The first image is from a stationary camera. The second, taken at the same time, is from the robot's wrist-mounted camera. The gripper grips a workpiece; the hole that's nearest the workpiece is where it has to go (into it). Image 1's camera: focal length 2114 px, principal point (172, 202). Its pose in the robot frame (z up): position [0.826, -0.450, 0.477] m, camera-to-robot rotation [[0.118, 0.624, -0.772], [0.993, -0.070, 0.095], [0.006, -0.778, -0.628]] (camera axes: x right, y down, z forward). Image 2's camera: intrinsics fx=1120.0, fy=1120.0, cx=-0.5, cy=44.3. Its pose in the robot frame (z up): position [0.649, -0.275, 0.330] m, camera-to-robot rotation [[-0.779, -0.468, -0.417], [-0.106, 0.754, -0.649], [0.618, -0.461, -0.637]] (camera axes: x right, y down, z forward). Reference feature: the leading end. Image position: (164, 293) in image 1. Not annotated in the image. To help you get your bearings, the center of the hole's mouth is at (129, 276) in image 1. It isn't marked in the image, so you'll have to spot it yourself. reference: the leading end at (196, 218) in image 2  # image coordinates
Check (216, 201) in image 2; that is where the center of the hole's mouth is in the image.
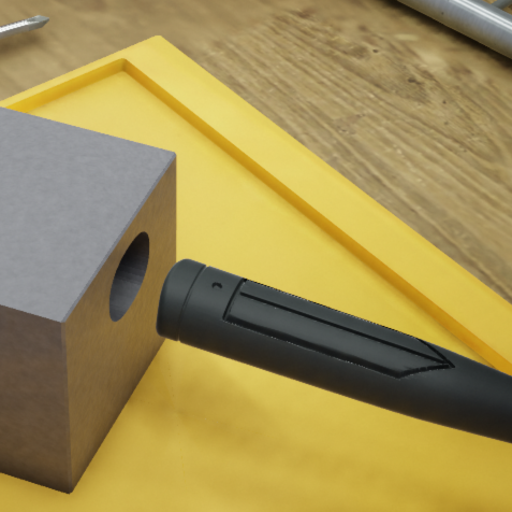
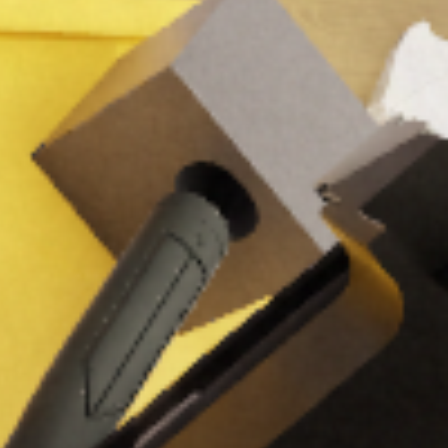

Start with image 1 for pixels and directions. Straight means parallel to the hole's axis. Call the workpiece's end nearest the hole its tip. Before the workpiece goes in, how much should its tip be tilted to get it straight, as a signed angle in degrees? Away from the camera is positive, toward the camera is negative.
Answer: +6°

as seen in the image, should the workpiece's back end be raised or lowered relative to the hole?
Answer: it should be raised.

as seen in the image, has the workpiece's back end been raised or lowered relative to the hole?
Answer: it's been lowered.
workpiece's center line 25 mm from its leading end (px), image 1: (276, 331)
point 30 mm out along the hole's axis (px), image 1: (261, 313)
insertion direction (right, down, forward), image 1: [-0.92, -0.25, 0.30]
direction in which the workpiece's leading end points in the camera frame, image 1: [-0.93, -0.31, 0.21]
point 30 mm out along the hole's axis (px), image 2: (168, 279)
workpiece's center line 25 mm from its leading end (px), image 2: (149, 292)
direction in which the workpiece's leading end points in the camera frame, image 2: [0.52, -0.50, 0.70]
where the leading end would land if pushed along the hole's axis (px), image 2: (210, 198)
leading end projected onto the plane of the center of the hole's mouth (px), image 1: (127, 283)

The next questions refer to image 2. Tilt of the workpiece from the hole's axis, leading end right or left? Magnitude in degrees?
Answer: right, 1°
